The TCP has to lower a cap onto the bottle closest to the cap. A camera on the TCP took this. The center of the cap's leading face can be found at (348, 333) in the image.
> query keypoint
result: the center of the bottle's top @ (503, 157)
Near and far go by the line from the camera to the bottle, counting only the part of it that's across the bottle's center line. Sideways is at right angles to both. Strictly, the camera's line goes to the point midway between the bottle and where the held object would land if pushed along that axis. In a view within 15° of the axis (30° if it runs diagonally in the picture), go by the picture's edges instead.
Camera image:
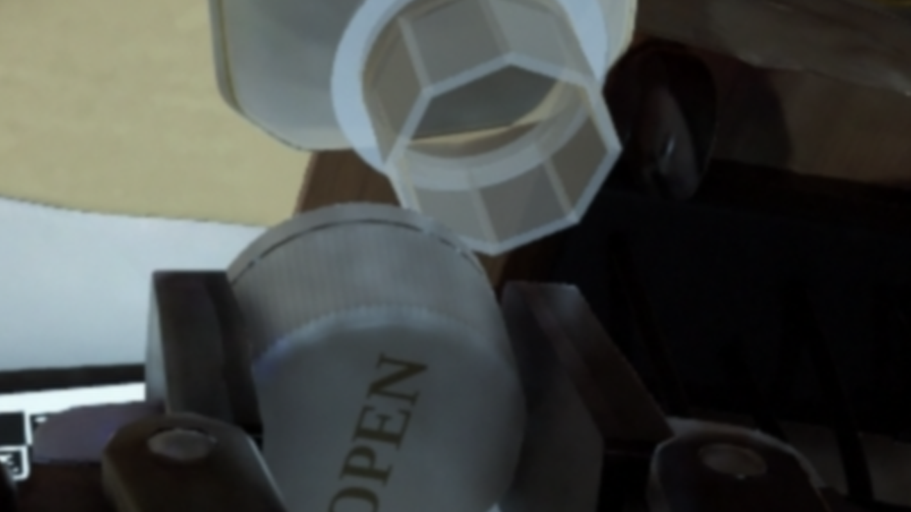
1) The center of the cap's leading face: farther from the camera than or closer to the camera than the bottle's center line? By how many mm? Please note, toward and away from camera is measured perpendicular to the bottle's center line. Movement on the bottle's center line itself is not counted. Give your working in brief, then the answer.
Leading end at (348, 333), bottle at (503, 157)
Gap along the axis ≈ 15.4 mm
Pushed straight on, it lands at (330, 252)
Its miss has a component of 40.0 px farther from the camera
Scale that way ≈ 7.38 px/mm
Offset = 40.0 / 7.38 = 5.4 mm
Answer: Farther, 5.4 mm
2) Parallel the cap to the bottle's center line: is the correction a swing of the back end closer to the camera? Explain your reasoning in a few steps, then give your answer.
If it were straight, the cap would be seen about 38° from end-on
It's seen about 31° from end-on
Its back end leans 38 - 31 = 7° closer to the camera, so its leading end points farther from the camera
Answer: No
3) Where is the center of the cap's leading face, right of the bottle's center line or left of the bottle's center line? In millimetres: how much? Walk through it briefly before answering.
Leading end at (348, 333), bottle at (503, 157)
Gap along the axis ≈ 15.4 mm
Pushed straight on, it lands at (330, 252)
Its miss has a component of 192.6 px left
Scale that way ≈ 9.14 px/mm
Offset = 192.6 / 9.14 = 21.1 mm
Answer: Left, 21.1 mm
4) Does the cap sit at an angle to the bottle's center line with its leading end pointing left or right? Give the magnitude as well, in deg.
Left, 2°
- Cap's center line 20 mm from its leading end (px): (374, 437)
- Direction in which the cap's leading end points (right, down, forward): [0.01, -0.50, 0.86]
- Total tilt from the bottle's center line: 7°
